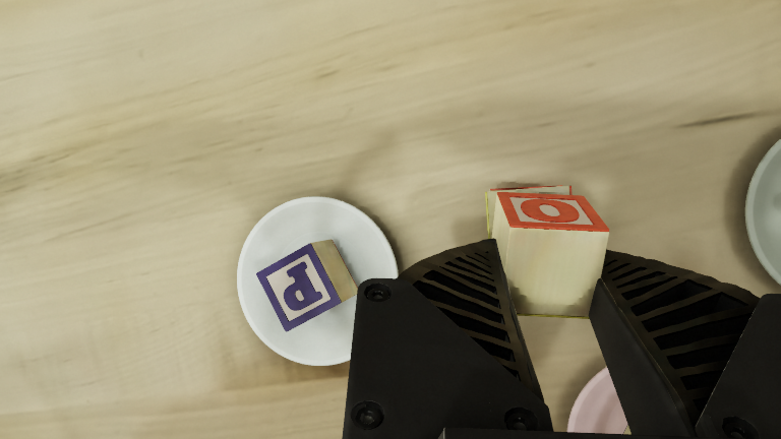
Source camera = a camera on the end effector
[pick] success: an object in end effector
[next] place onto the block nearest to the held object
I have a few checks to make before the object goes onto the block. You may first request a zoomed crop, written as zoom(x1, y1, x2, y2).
zoom(440, 160, 630, 350)
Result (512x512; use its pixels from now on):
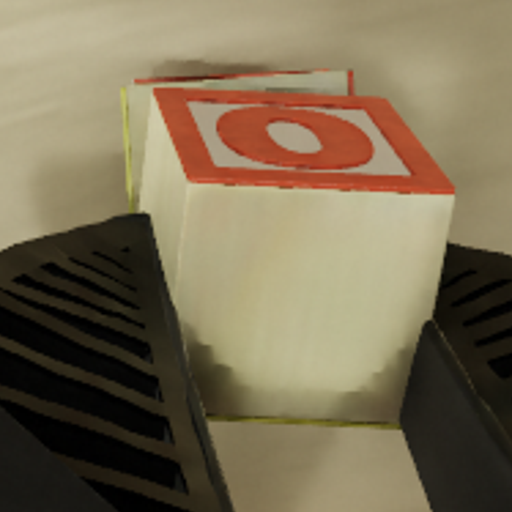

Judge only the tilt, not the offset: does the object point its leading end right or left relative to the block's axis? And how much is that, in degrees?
10.1° left

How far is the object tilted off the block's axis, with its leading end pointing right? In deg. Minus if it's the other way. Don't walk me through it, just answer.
-10.1

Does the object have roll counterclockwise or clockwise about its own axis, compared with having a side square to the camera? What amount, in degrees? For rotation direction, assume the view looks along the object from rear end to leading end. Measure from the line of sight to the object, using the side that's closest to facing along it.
30.1° clockwise

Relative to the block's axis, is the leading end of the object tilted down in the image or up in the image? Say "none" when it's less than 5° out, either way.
up

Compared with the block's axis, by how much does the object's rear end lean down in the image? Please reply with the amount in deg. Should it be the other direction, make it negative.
20.9

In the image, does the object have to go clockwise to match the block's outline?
No.

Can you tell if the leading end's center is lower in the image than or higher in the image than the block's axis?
lower

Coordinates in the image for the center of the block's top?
(243, 186)

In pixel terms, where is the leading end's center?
(253, 202)

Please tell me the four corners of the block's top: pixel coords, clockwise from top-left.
(122, 87), (352, 70), (366, 288), (137, 299)

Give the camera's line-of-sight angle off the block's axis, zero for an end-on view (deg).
2.4

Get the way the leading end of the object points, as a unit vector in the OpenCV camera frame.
[0.03, -0.38, 0.92]

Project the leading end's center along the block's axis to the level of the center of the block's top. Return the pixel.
(252, 199)
